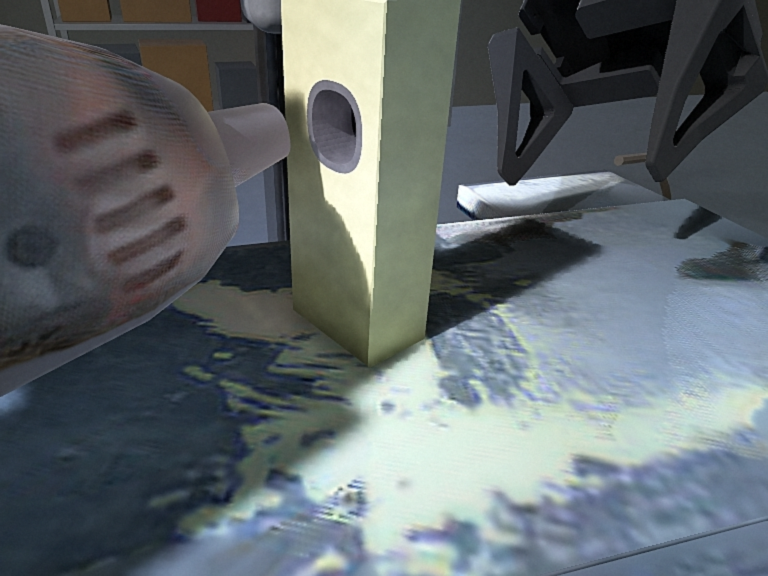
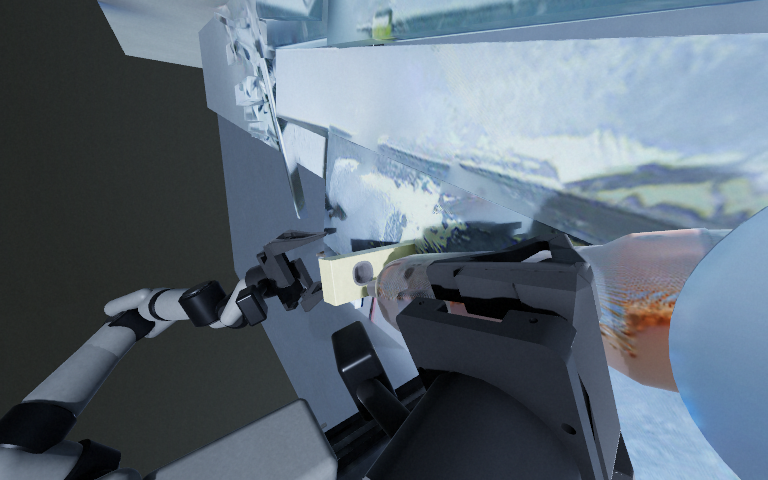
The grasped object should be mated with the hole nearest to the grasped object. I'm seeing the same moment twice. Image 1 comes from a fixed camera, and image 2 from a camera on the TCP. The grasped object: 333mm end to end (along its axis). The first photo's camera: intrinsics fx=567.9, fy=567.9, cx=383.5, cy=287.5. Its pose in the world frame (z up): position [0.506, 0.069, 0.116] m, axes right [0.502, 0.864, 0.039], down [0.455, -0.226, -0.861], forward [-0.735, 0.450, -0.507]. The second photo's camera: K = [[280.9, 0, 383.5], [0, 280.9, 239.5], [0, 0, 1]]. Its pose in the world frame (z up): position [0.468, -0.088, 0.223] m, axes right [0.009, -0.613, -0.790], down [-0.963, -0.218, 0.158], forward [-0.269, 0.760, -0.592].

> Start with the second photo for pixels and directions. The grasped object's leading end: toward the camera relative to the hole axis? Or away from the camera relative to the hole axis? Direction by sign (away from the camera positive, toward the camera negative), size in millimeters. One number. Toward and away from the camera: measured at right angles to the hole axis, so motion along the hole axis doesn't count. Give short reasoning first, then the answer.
The second photo: leading end at (373, 288), hole at (363, 273)
The first photo: leading end at (272, 130), hole at (333, 127)
Let g be the gap along the axis, d the offset away from the second photo's camera, and s the offset downward in the second photo
s ≈ 12.8 mm
In the second photo it looks 12.9 mm out along the axis: 0.55 g + 0.83 d - 0.03 s = 12.9
In the first photo it looks 18.0 mm out along the axis: 0.81 g + 0.41 d + 0.43 s = 18.0
Solving: g = 11.0 mm, d = 8.7 mm
=> 8.7
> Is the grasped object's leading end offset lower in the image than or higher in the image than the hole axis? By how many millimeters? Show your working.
Leading end at (373, 288), hole at (363, 273)
Gap along the axis ≈ 11.0 mm
Pushed straight in, it lands at (367, 286)
Its miss has a component of 12.4 px down in the image
Scale that way ≈ 0.96 px/mm
Offset = 12.4 / 0.96 = 12.9 mm
=> Lower, 12.9 mm
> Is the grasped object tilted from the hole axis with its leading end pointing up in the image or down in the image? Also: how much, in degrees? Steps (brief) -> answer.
Leading end at (373, 288)
50 mm back along its center line: (409, 290)
If it were straight, that would be at (405, 296)
The difference has a component of 6.9 px up in the image
At about 1.14 px/mm, that's 6.9 / 1.14 = 6.1 mm
Its rear end leans asin(6.1 / 50) = 7° that way, so its leading end points down in the image
=> Down, 7°
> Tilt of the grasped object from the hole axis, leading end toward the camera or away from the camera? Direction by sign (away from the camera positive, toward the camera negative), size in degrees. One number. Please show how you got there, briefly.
Leading end at (373, 288)
50 mm back along its center line: (409, 290)
If it were straight, that would be at (405, 296)
The difference has a component of 3.2 px away from the camera
At about 0.83 px/mm, that's 3.2 / 0.83 = 3.9 mm
Its rear end leans asin(3.9 / 50) = 4° that way, so its leading end points toward the camera
=> -4
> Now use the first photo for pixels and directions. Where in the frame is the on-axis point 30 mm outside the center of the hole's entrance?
(242, 144)
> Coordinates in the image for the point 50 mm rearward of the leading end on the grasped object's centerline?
(112, 188)
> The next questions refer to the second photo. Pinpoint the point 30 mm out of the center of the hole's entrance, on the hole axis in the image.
(380, 276)
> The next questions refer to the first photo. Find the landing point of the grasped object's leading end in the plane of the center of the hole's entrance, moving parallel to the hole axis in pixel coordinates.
(303, 125)
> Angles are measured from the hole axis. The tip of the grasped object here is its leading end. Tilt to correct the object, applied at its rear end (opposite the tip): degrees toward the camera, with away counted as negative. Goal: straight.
-2°
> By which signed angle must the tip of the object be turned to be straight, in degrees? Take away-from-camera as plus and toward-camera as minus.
-2°
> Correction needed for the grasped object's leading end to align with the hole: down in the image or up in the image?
Down
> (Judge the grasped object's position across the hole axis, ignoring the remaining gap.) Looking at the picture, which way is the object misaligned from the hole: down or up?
Up
